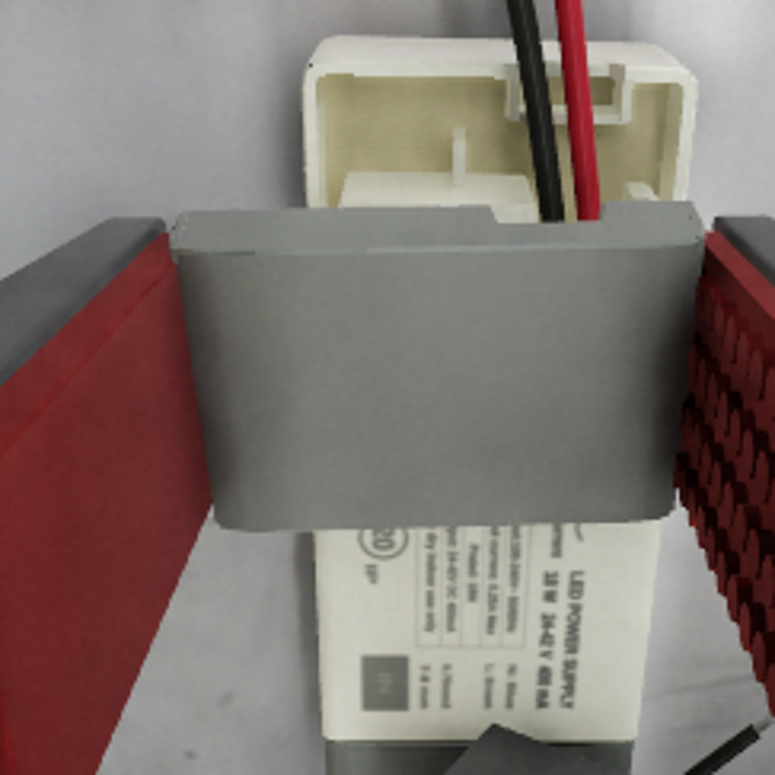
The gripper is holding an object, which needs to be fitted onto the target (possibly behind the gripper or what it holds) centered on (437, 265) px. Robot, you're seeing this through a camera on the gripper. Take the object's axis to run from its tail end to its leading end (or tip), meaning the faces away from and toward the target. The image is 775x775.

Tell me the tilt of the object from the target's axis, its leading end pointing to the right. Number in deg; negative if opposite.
0
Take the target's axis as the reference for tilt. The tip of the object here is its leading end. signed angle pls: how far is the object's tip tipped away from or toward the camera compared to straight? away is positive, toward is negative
-8°
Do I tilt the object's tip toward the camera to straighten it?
No.
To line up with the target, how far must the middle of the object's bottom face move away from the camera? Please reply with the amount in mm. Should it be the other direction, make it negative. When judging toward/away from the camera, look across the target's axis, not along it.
+0.4
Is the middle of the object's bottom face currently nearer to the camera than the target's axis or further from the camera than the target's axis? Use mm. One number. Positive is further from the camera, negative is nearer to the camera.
-0.4
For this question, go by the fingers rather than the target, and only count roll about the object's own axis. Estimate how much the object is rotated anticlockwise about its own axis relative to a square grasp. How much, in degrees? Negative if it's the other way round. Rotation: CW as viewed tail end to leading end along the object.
+1
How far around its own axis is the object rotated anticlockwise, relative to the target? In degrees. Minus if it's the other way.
+2
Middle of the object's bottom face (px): (439, 317)
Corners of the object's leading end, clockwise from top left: (224, 202), (647, 193), (629, 418), (254, 427)
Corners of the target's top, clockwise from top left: (336, 199), (539, 203), (532, 327), (340, 324)
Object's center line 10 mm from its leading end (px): (441, 370)
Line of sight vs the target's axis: 16°
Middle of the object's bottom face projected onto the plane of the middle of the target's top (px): (438, 261)
